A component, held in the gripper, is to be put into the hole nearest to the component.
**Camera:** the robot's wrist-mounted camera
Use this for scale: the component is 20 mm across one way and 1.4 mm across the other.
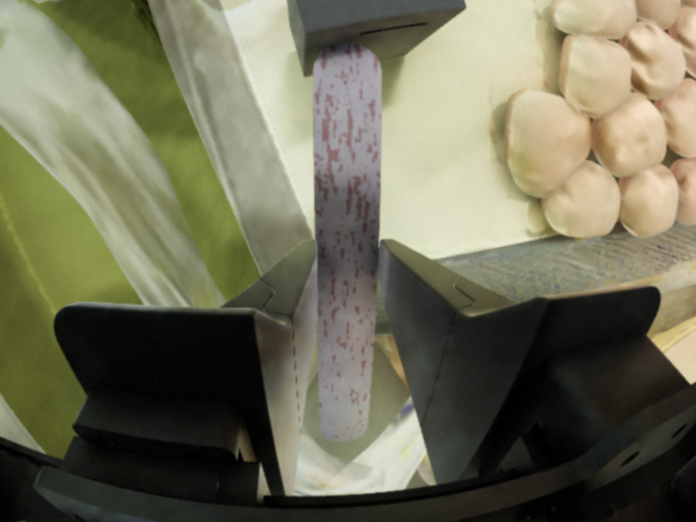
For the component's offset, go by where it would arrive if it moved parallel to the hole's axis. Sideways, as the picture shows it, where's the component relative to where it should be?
Too far left
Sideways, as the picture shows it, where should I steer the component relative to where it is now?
Further right
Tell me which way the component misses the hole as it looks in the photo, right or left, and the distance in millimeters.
Left, 14.3 millimeters
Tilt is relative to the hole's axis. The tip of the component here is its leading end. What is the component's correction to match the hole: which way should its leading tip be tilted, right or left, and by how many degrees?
Left, 14 degrees
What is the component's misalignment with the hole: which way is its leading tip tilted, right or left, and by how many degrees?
Right, 14 degrees
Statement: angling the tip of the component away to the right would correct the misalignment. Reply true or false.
false
